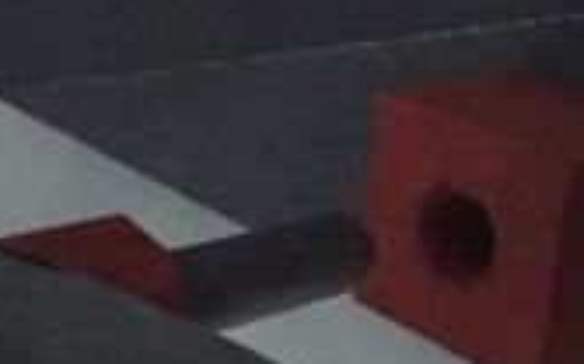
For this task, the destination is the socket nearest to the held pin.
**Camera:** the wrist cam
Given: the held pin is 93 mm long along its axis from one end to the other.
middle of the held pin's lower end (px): (353, 247)
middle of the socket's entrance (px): (452, 236)
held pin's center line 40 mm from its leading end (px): (167, 298)
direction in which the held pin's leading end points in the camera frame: [0.67, -0.01, 0.74]
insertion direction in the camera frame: [0.81, -0.06, 0.58]
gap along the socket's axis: 16.4 mm
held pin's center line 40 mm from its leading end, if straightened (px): (112, 304)
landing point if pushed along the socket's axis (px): (438, 227)
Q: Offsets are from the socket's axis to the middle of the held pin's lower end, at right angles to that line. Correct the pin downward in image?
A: Yes
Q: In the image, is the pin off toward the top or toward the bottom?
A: Top
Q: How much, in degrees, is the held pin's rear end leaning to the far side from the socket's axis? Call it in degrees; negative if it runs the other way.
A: -12.8
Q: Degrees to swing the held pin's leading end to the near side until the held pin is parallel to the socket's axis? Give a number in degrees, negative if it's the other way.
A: +12.8
